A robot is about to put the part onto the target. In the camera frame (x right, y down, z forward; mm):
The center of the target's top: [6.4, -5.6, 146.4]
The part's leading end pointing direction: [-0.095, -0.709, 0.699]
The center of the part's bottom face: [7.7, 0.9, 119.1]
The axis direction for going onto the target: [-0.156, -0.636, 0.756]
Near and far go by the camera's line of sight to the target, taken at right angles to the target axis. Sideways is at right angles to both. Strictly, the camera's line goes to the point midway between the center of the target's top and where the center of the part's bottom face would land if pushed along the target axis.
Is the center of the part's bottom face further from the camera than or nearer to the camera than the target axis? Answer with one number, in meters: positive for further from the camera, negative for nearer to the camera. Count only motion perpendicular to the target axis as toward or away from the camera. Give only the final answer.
-0.0129
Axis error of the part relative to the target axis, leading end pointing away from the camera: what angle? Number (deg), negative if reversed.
-4
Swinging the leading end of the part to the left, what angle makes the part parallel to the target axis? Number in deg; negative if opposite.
5
